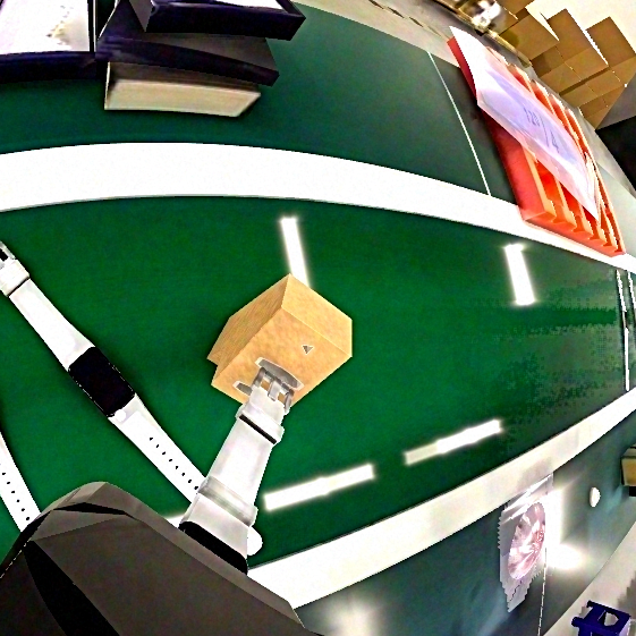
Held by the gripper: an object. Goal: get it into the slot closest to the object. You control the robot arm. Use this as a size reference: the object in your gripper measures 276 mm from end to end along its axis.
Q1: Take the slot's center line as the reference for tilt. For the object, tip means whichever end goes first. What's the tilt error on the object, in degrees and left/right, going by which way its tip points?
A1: 7° right
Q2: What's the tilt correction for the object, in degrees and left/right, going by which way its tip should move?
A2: 7° left
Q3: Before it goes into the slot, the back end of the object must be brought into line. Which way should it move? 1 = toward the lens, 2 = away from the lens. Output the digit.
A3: 2
